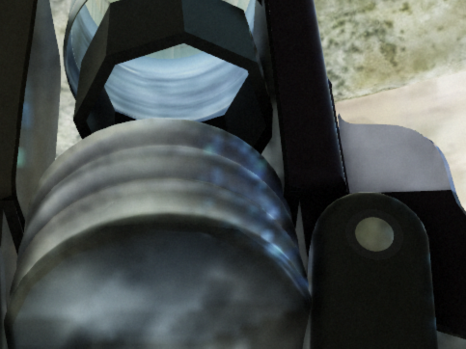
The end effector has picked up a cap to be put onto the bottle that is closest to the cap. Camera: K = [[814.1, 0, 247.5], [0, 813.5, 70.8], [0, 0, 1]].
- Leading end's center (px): (160, 225)
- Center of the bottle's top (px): (177, 124)
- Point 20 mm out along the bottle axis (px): (184, 233)
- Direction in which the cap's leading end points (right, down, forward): [-0.11, -0.47, 0.88]
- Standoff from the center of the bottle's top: 9 mm
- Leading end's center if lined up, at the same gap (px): (180, 167)
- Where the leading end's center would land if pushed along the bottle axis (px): (159, 178)
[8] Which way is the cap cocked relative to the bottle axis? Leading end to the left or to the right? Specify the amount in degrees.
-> 0°
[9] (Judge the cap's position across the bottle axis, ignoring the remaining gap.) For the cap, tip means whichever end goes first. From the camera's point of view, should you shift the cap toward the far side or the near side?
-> The near side
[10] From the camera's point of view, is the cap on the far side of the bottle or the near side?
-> The far side
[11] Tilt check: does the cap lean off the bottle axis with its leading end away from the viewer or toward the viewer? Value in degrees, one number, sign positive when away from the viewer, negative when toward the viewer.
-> 1
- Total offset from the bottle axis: 8 mm
